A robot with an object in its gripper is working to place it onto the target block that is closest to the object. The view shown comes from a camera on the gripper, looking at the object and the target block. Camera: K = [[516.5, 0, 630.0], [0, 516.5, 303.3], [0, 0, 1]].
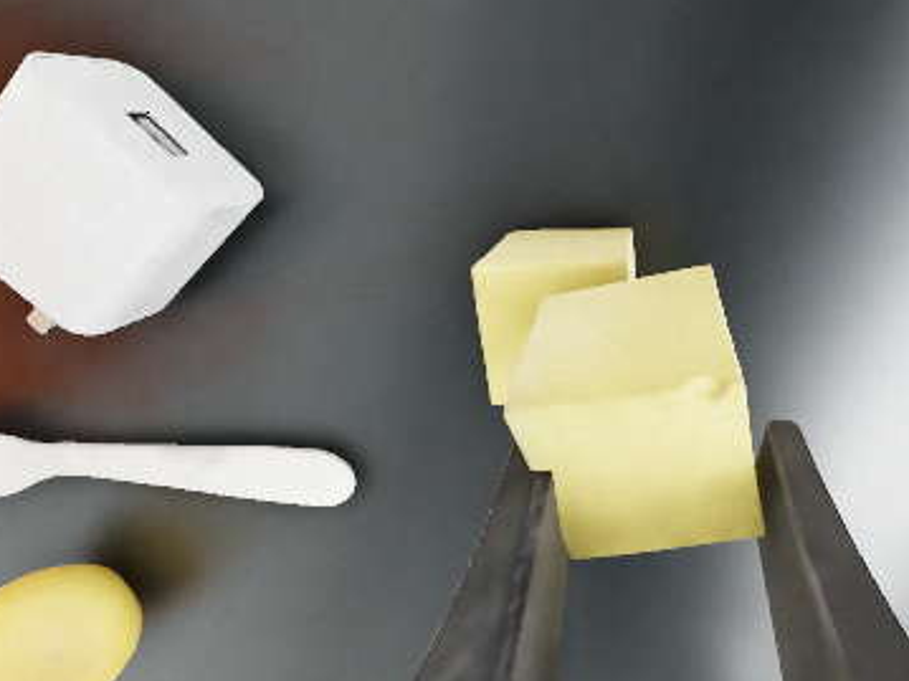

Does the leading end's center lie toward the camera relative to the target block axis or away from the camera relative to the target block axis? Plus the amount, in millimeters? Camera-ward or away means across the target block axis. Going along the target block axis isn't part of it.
Toward, 5.8 mm
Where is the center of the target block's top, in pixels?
(555, 338)
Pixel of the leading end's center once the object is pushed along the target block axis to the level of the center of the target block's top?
(645, 336)
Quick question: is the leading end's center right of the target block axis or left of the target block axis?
Right
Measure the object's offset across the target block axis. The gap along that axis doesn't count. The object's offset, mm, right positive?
19.4 mm
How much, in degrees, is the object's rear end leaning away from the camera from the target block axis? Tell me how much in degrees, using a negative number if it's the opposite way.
12
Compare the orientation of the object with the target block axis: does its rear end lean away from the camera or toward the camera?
Away
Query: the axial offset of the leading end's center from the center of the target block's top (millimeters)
7.3 mm
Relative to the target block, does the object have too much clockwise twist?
No.
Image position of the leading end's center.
(644, 350)
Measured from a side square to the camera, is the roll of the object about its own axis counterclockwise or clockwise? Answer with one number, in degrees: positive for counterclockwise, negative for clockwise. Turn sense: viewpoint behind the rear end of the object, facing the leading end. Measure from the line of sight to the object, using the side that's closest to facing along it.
13
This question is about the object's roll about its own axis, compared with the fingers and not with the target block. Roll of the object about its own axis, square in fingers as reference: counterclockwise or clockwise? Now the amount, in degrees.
Counterclockwise, 10°
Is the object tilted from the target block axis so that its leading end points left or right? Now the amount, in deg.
Left, 4°
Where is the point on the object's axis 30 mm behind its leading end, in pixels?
(645, 461)
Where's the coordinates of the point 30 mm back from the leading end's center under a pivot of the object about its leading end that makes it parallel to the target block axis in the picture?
(641, 429)
